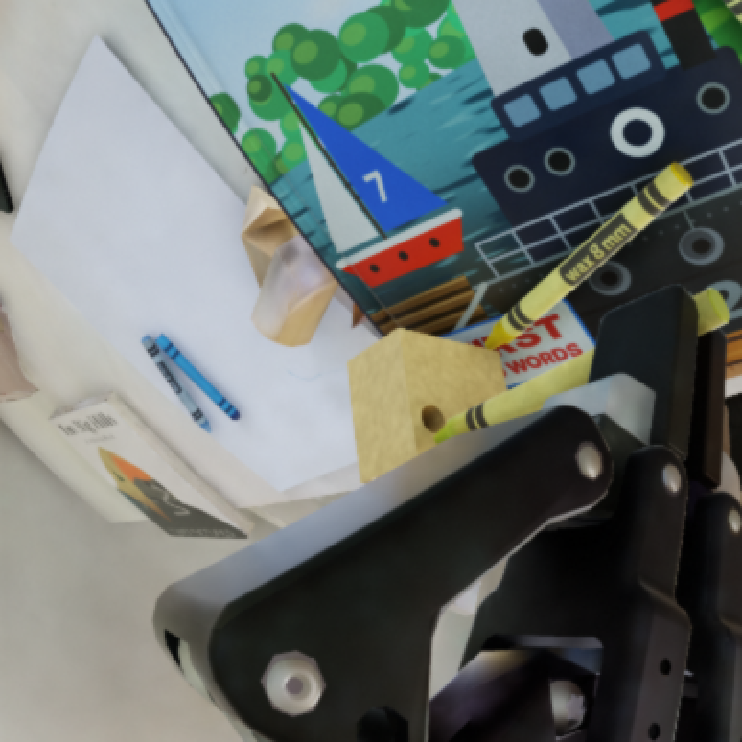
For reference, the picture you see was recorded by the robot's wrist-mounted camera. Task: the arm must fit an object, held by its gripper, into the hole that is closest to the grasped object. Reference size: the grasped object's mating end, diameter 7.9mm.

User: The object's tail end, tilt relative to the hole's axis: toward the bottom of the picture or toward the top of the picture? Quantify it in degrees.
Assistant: 0.6° down
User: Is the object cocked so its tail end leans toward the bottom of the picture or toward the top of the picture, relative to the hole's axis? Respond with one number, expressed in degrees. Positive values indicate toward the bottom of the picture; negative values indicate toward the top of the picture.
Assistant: 0.6
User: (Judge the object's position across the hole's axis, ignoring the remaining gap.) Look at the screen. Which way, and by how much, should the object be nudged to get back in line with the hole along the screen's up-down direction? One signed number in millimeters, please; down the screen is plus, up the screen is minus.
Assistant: -5.9 mm
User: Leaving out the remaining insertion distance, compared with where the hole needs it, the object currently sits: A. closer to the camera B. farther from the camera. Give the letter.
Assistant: A
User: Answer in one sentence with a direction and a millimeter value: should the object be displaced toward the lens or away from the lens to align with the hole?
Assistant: It should be displaced 5.4 mm away from the lens.
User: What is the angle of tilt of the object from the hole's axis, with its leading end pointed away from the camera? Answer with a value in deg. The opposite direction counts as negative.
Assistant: 1.3
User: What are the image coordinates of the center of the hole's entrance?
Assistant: (433, 419)
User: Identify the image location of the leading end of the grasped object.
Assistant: (436, 440)
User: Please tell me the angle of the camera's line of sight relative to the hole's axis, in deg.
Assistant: 44.7
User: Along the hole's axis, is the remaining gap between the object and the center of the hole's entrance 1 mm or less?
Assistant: no
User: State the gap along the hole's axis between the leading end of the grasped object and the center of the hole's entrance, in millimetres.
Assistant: 2.8
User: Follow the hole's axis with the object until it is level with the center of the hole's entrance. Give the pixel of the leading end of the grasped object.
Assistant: (430, 442)
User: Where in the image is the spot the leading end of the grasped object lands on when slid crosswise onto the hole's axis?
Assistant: (439, 416)
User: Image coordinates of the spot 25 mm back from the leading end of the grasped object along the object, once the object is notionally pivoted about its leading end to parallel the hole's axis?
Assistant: (497, 411)
